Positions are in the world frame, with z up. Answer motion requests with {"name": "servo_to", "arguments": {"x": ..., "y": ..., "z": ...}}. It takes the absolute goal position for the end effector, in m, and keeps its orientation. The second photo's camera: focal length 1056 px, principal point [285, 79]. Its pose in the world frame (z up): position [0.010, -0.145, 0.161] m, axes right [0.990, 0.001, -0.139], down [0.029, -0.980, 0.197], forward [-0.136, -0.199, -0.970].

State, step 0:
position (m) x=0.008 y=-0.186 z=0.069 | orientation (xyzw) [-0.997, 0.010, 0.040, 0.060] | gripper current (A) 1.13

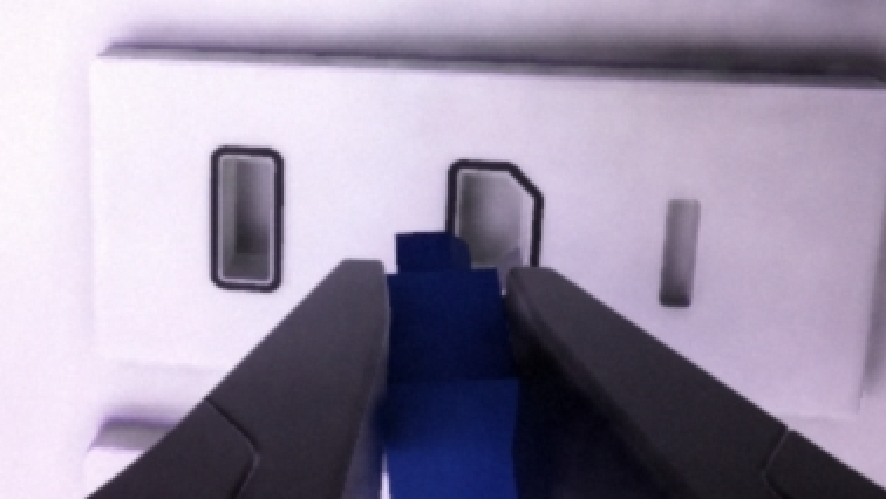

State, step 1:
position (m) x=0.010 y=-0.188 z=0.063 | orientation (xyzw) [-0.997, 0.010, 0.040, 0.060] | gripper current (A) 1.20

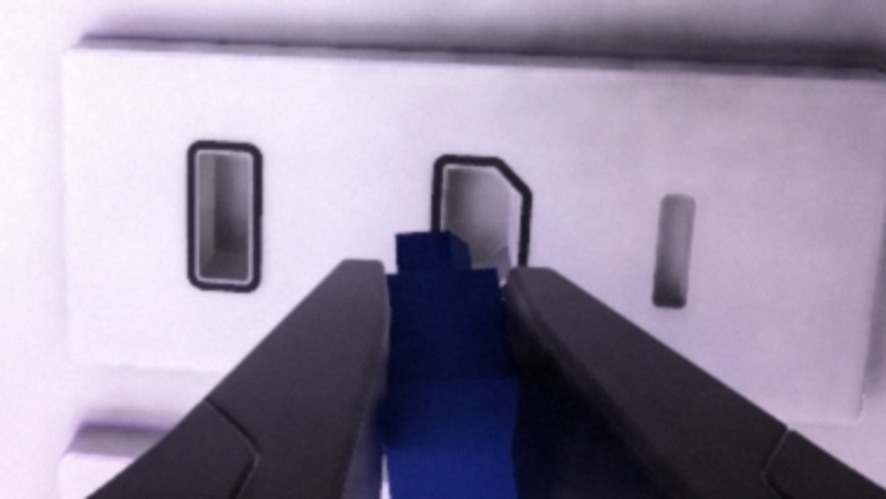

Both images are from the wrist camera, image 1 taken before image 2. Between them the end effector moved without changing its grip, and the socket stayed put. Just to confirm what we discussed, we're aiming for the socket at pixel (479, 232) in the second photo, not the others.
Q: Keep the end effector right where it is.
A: {"name": "servo_to", "arguments": {"x": 0.010, "y": -0.188, "z": 0.063}}
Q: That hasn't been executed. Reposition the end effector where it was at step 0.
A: {"name": "servo_to", "arguments": {"x": 0.008, "y": -0.186, "z": 0.069}}
